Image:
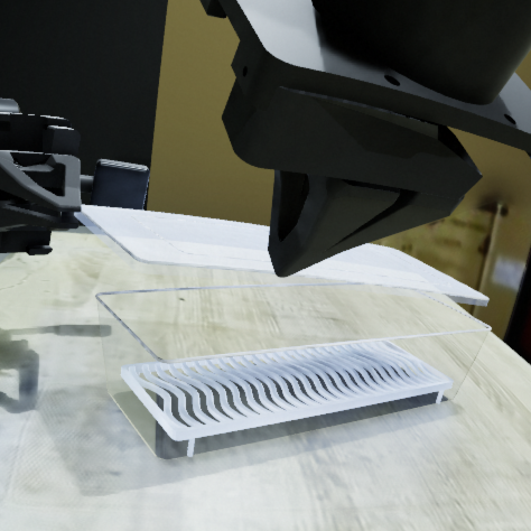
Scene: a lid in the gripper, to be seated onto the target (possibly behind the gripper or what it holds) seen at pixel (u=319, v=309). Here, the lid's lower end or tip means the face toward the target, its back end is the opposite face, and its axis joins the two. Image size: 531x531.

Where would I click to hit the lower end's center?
(308, 259)
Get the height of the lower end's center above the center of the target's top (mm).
31.5 mm
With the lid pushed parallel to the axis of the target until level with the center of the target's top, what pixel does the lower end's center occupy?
(300, 304)
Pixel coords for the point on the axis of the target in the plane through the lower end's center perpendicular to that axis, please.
(328, 263)
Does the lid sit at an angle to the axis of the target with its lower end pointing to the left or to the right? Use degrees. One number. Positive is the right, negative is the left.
-6
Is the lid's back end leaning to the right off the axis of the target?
yes
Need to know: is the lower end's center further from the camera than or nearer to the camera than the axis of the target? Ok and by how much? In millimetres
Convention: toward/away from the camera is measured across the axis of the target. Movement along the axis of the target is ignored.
Can't tell exactly from this view: probably between 5.0 mm nearer and 6.0 mm further. I'd look again from closer, or from another side.
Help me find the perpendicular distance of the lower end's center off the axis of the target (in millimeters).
13.3 mm
